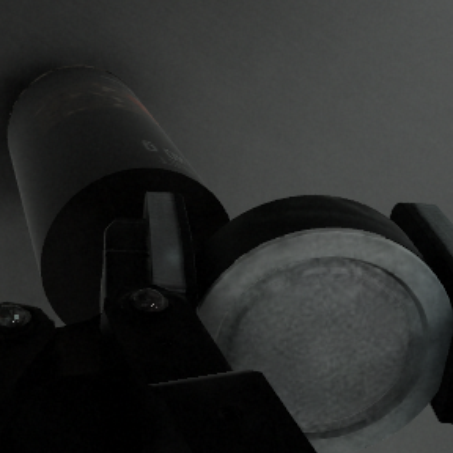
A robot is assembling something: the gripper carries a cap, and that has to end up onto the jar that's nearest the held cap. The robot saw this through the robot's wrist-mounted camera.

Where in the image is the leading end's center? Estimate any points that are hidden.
(301, 308)

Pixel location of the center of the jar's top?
(139, 261)

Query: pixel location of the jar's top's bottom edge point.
(137, 349)

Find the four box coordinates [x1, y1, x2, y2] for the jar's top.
[40, 167, 234, 348]

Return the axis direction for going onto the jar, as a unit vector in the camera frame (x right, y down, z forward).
[-0.15, -0.36, 0.92]

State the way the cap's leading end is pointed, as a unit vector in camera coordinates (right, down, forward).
[-0.01, -0.41, 0.91]

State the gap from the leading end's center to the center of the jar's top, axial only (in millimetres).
39

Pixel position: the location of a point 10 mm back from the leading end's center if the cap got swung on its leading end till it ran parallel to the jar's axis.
(325, 339)

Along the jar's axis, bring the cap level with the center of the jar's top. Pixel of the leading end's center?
(230, 218)

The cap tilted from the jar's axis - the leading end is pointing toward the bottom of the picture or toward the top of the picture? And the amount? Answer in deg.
2 deg up

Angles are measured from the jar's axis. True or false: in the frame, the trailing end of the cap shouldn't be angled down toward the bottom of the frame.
True

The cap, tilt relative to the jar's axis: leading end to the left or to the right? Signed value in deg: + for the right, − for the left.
8

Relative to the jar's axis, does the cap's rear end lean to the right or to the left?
Left

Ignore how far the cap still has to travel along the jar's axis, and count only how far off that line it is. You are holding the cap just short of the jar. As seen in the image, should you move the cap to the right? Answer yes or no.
No

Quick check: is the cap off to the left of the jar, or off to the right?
It's off to the right.

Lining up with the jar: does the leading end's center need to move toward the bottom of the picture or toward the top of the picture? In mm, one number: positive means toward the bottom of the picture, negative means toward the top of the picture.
8
